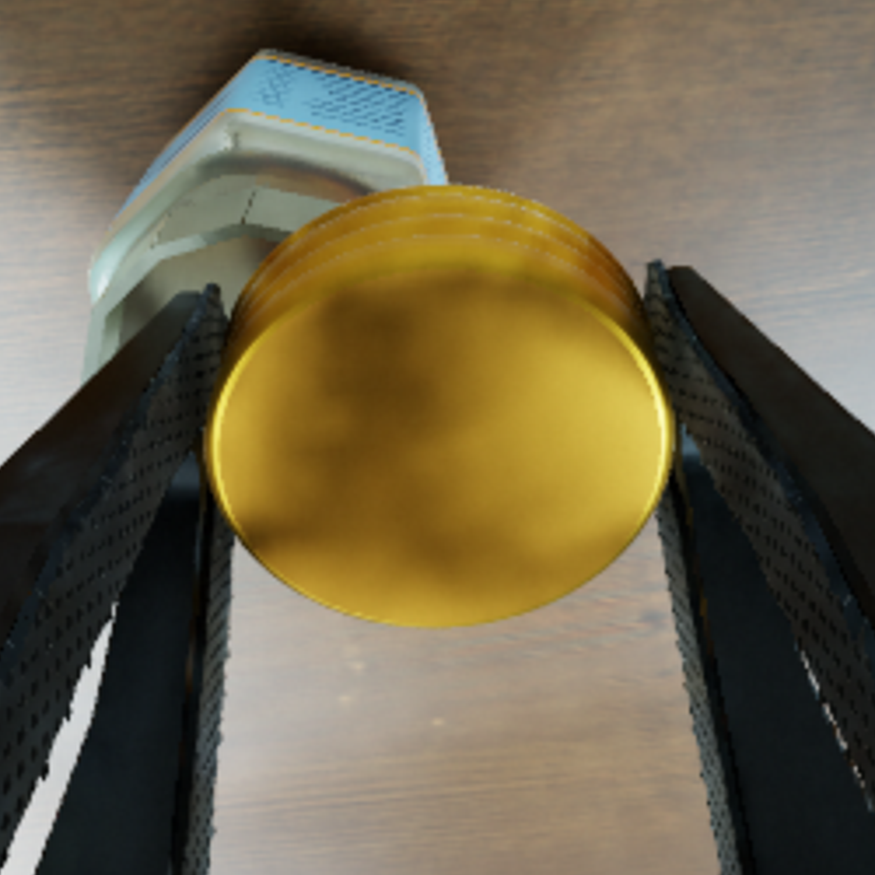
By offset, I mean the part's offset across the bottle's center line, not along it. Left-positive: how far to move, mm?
17.3 mm
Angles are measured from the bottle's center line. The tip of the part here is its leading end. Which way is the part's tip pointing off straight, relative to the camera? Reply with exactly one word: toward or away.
toward
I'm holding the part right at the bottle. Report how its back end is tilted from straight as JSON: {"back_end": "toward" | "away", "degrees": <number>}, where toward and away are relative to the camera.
{"back_end": "away", "degrees": 3}
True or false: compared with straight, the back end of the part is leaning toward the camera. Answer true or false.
false
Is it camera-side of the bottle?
Yes.
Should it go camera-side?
No.
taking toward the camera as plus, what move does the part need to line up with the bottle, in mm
-6.2 mm
